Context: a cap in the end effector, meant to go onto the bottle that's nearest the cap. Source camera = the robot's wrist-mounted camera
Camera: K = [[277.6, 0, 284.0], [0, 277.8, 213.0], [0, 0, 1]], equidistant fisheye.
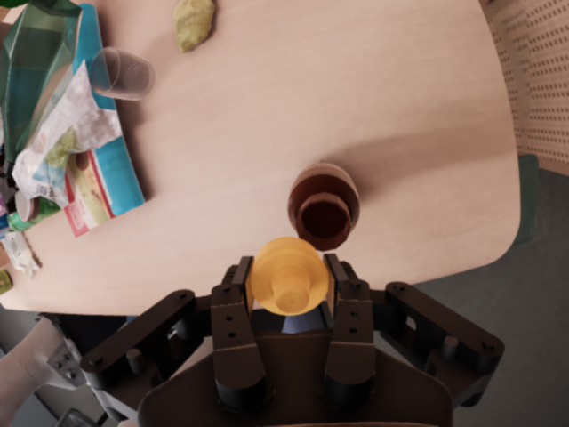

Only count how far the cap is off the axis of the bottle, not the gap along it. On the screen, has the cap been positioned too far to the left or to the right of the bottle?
It has been positioned too far to the left.
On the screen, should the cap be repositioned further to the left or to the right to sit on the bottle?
It should be repositioned further to the right.
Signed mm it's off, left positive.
14 mm
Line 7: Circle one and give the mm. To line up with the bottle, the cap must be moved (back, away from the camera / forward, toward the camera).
Forward, toward the camera, 20 mm
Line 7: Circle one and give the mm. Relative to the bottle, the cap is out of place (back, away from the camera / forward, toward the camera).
Back, away from the camera, 20 mm
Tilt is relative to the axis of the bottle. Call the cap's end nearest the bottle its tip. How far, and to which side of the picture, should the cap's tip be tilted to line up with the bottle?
11° to the right
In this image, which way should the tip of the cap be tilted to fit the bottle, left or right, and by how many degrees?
Right, 11 degrees
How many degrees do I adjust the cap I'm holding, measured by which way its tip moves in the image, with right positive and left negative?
11°
